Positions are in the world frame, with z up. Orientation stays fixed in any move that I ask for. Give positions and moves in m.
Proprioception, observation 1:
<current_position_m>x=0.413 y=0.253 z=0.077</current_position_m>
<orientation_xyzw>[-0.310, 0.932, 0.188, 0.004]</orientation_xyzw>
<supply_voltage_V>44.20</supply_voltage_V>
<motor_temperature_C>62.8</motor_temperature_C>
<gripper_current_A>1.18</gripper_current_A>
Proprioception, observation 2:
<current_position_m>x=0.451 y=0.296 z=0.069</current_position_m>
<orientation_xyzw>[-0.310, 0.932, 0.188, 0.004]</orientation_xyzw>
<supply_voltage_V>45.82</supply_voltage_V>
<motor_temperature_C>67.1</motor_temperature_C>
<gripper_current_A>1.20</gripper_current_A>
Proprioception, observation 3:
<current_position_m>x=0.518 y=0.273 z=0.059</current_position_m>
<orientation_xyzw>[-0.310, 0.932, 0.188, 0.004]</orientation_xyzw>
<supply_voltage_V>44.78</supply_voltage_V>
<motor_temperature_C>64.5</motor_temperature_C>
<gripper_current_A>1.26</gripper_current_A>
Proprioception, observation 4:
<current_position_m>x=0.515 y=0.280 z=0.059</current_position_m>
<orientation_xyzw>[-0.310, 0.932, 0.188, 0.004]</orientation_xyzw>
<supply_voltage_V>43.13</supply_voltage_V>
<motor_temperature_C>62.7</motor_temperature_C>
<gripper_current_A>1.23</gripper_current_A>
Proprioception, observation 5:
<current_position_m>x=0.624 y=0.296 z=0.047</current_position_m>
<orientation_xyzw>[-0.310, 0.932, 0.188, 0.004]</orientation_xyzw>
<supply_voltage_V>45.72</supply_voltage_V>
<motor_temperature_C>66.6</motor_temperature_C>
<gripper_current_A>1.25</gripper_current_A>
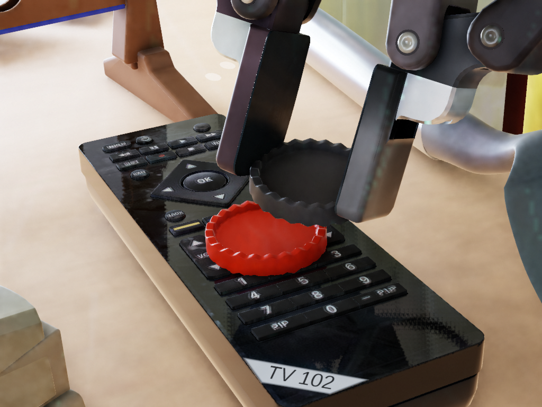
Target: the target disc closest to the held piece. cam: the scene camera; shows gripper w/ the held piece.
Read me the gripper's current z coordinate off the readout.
0.047

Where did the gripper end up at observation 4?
x=0.515 y=0.280 z=0.059

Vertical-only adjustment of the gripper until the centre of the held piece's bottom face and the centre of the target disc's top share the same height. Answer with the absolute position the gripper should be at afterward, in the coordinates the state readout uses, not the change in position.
x=0.624 y=0.296 z=0.035

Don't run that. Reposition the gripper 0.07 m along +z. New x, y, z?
x=0.624 y=0.296 z=0.117
